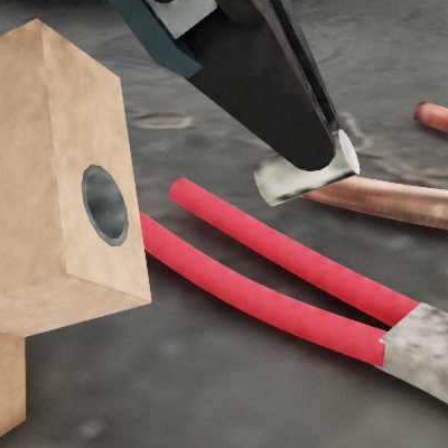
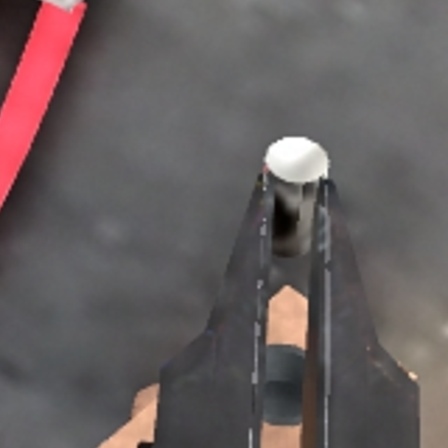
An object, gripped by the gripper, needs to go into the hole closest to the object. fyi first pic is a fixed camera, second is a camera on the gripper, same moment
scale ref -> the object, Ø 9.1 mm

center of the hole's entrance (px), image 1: [105, 205]
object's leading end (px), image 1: [264, 184]
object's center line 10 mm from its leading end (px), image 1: [311, 166]
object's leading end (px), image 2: [287, 235]
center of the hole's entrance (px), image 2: [283, 383]
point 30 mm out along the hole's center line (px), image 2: [297, 282]
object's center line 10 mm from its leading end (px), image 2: [292, 194]
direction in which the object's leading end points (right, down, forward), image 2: [-0.05, 0.63, 0.78]
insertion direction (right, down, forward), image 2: [-0.04, 0.68, 0.73]
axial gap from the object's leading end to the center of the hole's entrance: 33 mm
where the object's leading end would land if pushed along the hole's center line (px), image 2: [274, 352]
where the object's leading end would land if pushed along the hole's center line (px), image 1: [122, 230]
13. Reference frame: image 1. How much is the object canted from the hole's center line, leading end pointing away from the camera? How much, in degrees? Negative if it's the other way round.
1.6
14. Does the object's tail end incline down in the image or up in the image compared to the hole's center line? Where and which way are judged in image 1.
up
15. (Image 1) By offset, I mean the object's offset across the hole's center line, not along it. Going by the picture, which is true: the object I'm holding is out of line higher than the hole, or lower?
lower
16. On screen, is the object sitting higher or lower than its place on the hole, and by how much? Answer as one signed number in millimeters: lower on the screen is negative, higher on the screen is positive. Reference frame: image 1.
-6 mm
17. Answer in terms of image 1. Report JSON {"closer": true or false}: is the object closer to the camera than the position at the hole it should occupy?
{"closer": false}
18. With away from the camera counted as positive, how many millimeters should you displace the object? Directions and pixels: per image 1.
-4 mm
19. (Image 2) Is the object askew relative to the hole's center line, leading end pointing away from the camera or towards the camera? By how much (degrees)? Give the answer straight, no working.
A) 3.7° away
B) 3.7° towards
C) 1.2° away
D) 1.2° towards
A
